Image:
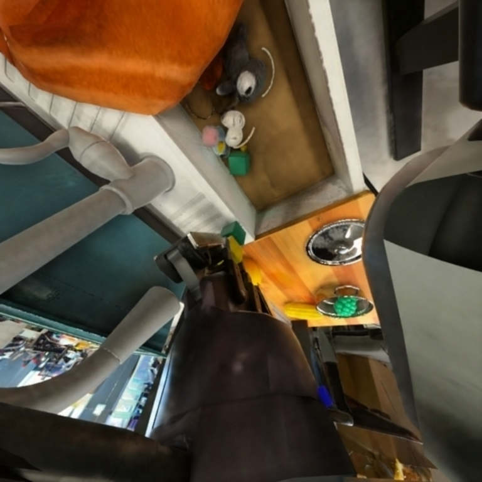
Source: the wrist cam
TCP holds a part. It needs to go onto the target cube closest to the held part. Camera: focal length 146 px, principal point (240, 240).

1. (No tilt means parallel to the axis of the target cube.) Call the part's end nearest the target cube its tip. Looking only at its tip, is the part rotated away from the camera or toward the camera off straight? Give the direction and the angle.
Away from the camera, 12.7°
